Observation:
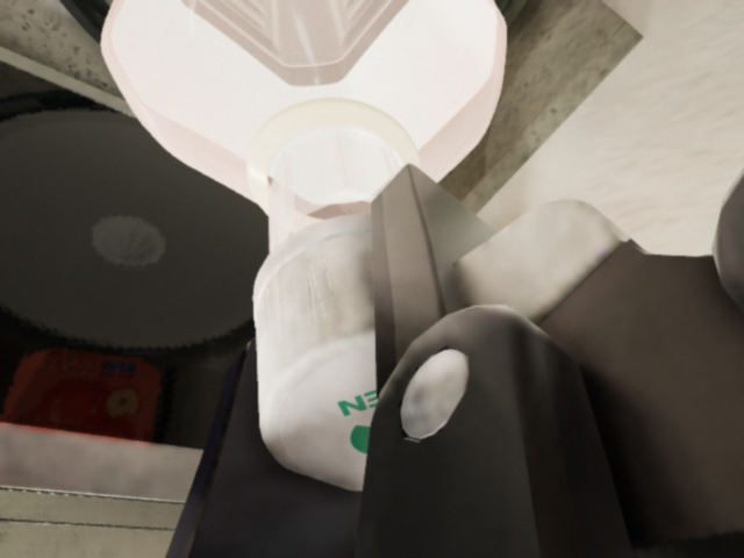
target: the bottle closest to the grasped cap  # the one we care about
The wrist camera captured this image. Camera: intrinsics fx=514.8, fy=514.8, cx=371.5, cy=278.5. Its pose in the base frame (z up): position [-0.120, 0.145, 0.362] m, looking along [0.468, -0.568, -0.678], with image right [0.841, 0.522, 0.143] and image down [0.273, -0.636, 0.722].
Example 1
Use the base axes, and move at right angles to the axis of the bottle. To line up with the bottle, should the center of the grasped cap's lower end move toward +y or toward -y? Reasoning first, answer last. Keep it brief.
Move to the right ≈ 0.0 mm, along [0.80, 0.60, 0.00]
Move further from the camera ≈ -1.7 mm, along [0.60, -0.80, 0.00]
y: 0.0 × 0.6 + -1.7 × -0.8 = 1.4 mm
Final answer: +y

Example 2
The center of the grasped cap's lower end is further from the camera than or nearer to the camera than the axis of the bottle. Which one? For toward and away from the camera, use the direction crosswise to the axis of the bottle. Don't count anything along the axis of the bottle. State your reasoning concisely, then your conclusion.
Leading end at x=358, y=300, bottle at x=350, y=253
Gap along the axis ≈ 8.7 mm
Pushed straight on, it lands at x=351, y=260
Its miss has a component of 7.6 px further from the camera
Scale that way ≈ 4.41 px/mm
Offset = 7.6 / 4.41 = 1.7 mm
Final answer: Further

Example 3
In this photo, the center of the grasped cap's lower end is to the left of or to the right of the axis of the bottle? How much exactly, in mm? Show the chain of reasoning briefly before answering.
Leading end at x=358, y=300, bottle at x=350, y=253
Gap along the axis ≈ 8.7 mm
Pushed straight on, it lands at x=351, y=260
Its miss has a component of 0.2 px to the right
Scale that way ≈ 6.18 px/mm
Offset = 0.2 / 6.18 = 0.0 mm
Final answer: 0.0 mm

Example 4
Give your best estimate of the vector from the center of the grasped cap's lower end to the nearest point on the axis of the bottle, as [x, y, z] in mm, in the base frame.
[-1.1, 1.4, 0.0]

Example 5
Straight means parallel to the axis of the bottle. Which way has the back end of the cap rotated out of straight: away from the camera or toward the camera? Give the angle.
Toward the camera, 9°

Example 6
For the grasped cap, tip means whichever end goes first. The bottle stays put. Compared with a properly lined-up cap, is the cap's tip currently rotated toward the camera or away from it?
The tip is rotated 9° away from the camera.

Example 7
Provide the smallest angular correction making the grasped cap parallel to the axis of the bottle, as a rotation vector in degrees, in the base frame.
[8, 4, 0]

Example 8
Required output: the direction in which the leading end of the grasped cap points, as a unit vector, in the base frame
[0.07, -0.14, -0.99]

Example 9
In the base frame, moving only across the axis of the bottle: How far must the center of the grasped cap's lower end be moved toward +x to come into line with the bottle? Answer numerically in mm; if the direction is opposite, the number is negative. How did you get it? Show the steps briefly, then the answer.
Move to the right ≈ 0.0 mm, along [0.80, 0.60, 0.00]
Move further from the camera ≈ -1.7 mm, along [0.60, -0.80, 0.00]
x: 0.0 × 0.8 + -1.7 × 0.6 = -1.0 mm
Final answer: -1.0
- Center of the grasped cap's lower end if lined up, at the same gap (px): x=356, y=293
